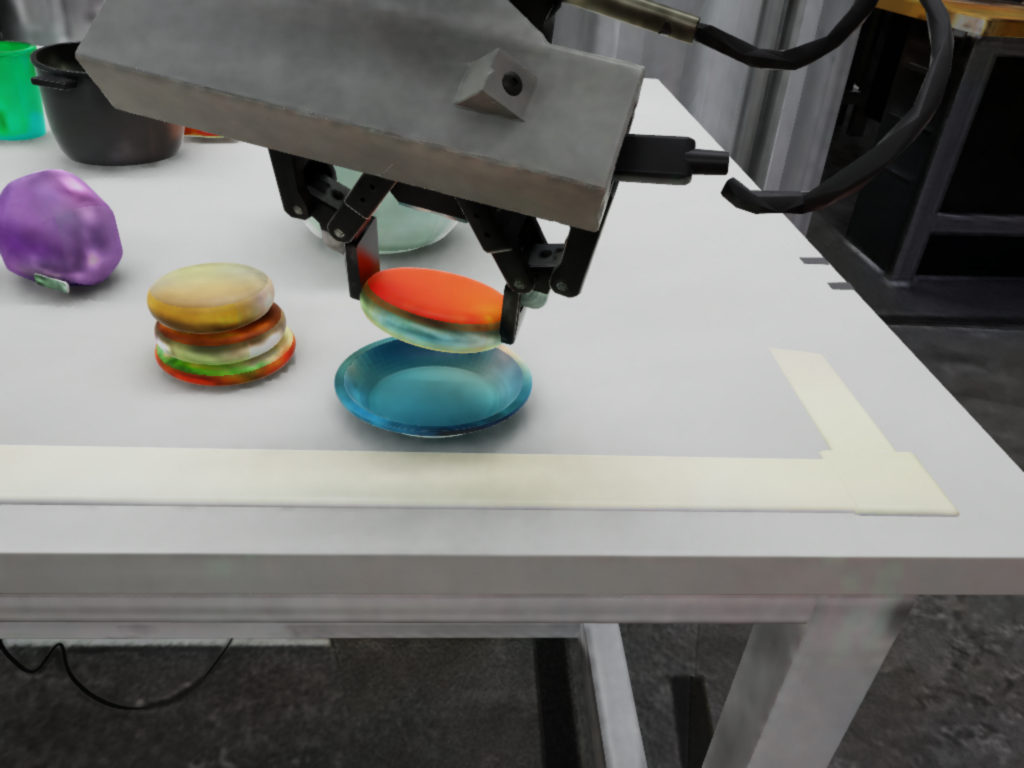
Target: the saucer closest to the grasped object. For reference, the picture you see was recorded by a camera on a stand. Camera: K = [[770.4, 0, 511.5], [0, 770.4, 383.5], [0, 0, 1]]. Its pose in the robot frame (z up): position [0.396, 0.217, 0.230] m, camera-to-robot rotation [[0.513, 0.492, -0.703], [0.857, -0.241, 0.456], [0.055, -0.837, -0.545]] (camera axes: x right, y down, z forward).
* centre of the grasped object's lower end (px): (434, 326)
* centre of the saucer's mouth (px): (434, 377)
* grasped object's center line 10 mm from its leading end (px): (438, 307)
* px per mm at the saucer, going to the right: 2.0
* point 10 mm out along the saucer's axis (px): (434, 360)
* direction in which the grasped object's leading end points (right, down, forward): [-0.22, 0.88, 0.42]
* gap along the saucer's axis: 29 mm
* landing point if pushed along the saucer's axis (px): (434, 377)
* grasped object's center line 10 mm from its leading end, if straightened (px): (434, 308)
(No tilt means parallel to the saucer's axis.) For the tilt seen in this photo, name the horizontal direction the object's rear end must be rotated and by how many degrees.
Left, 10.2°
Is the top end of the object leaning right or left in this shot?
Right.
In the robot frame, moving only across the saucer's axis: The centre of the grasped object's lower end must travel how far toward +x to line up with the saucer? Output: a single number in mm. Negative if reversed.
0
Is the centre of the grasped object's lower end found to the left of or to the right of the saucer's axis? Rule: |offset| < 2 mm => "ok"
ok
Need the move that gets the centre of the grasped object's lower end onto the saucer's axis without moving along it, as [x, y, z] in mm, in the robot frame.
[0.0, -0.2, 0.0]
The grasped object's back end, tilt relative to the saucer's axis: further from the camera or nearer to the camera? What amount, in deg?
6.5 deg further
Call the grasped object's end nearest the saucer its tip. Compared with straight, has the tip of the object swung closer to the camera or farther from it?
closer
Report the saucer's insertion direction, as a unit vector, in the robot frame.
[0.00, 0.00, -1.00]
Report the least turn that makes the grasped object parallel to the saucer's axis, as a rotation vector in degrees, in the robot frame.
[12, 1, 0]
